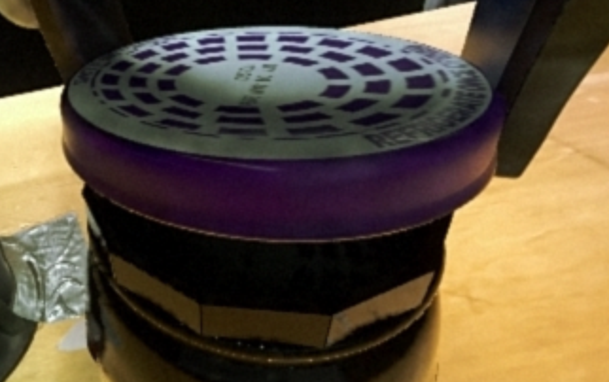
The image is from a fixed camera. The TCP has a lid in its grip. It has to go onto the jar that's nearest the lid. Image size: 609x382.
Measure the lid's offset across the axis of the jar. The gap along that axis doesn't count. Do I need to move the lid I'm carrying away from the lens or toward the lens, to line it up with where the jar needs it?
I need to move it toward the lens.
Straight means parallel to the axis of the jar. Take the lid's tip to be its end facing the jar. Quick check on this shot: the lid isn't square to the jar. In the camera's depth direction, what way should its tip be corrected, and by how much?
Away from the camera, 8°
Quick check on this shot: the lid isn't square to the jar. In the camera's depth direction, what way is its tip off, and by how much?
Toward the camera, 8°
